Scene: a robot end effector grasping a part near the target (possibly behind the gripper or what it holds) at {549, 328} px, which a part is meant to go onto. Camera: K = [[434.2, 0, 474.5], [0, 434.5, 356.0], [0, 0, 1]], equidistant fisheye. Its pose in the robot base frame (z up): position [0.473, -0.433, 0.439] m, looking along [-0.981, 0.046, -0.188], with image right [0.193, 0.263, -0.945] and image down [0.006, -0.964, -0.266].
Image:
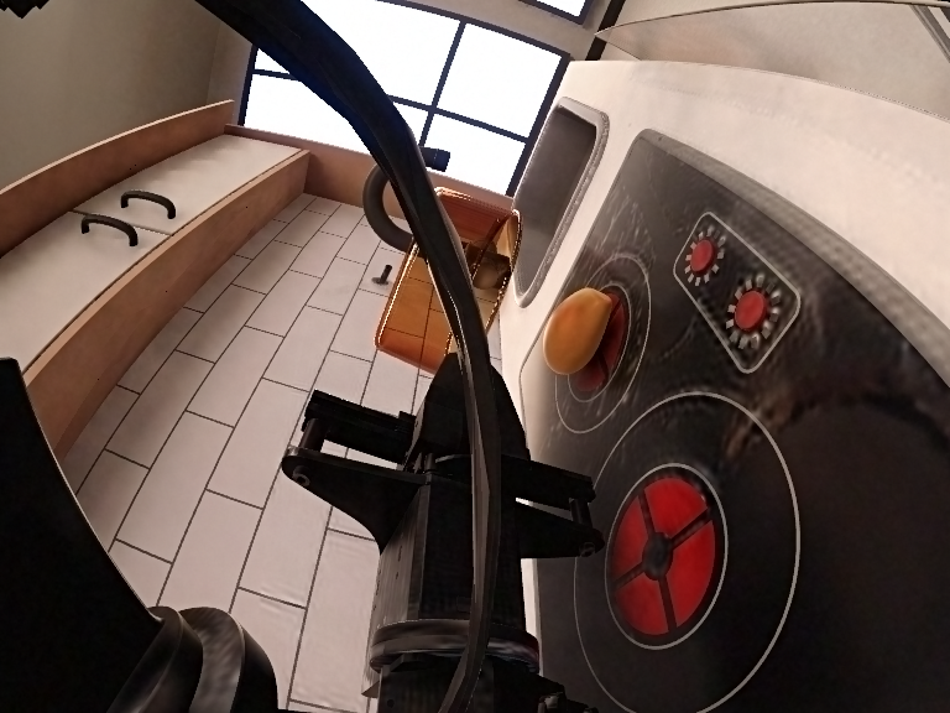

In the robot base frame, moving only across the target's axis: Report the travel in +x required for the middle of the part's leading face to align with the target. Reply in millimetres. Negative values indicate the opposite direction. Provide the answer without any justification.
-0.6
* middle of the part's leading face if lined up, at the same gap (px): [478, 306]
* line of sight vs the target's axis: 71°
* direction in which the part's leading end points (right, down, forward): [0.91, 0.34, 0.23]
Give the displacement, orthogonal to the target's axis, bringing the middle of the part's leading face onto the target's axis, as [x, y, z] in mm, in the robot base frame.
[-0.6, -4.7, 0.0]
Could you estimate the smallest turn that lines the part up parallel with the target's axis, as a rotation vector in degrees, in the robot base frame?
[4, -2, 0]
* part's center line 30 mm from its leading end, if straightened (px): [417, 277]
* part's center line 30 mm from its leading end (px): [419, 271]
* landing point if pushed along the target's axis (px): [552, 318]
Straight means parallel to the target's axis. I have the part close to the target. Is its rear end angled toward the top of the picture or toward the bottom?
Top
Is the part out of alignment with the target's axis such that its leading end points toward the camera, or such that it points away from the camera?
away
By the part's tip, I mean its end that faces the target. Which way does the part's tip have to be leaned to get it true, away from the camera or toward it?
Toward
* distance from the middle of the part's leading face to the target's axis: 4.7 mm
